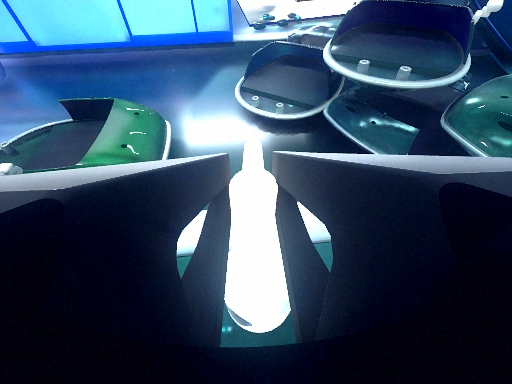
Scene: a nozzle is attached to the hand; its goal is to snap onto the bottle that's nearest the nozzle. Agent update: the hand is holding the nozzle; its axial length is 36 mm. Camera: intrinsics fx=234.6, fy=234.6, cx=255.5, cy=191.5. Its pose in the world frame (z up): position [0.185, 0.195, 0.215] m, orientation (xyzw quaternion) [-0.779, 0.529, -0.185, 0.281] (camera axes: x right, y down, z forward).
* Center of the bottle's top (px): (261, 253)
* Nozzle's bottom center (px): (253, 216)
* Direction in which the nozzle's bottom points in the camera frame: [0.02, 0.64, 0.76]
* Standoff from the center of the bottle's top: 25.5 mm
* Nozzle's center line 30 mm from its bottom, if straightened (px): (251, 159)
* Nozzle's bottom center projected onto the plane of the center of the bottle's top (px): (254, 246)
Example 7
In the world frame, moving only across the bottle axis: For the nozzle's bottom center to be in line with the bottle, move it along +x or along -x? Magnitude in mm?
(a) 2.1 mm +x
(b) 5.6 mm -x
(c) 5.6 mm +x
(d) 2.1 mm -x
d
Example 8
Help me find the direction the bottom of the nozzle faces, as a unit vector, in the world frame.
[-0.01, -0.02, -1.00]
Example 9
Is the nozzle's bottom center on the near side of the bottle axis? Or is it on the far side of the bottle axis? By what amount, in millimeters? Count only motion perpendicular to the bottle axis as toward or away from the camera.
Far side, 3.6 mm
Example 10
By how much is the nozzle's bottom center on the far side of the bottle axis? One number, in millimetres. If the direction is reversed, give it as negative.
3.6
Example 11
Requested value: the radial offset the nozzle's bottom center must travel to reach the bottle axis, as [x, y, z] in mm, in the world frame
[-2.1, -4.5, 0.0]
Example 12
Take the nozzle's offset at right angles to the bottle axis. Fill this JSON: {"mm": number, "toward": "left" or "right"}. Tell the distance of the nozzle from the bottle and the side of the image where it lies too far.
{"mm": 3.3, "toward": "left"}
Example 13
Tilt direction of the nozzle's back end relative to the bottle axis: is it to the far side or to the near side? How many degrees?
Far side, 0.8°
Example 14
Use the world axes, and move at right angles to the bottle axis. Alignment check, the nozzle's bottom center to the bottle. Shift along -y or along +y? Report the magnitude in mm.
-y, 4.5 mm
